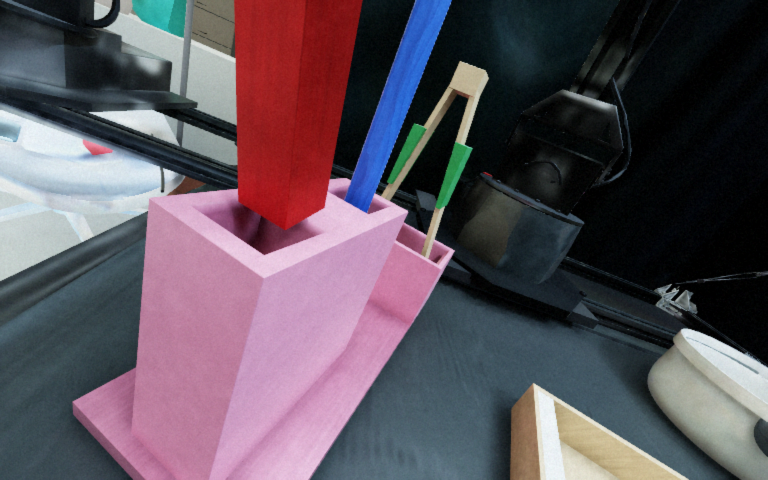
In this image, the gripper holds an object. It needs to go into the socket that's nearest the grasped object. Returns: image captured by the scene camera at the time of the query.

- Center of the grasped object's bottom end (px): (283, 205)
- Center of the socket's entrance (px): (264, 220)
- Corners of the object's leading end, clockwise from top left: (237, 202), (282, 184), (325, 208), (284, 231)
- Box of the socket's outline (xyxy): [193, 196, 323, 253]
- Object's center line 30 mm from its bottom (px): (294, 78)
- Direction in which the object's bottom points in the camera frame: [-0.27, 0.76, 0.59]
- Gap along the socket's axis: 4.6 mm
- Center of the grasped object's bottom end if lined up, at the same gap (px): (268, 203)
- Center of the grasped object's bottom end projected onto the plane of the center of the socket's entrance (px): (279, 221)

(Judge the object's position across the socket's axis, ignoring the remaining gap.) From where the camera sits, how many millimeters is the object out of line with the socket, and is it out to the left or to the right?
3.4 mm, to the right

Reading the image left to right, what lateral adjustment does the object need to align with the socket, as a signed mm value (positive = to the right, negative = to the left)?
-3.4 mm

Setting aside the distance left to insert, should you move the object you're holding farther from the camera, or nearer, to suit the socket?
Nearer

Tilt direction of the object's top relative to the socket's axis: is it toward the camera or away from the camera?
Toward

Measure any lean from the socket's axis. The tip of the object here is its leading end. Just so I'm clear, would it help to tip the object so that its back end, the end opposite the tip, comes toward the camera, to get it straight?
No

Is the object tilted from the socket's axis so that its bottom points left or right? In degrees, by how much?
Right, 8.4 degrees

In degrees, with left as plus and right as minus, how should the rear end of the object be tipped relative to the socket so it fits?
-8.4°
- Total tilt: 13.6 degrees
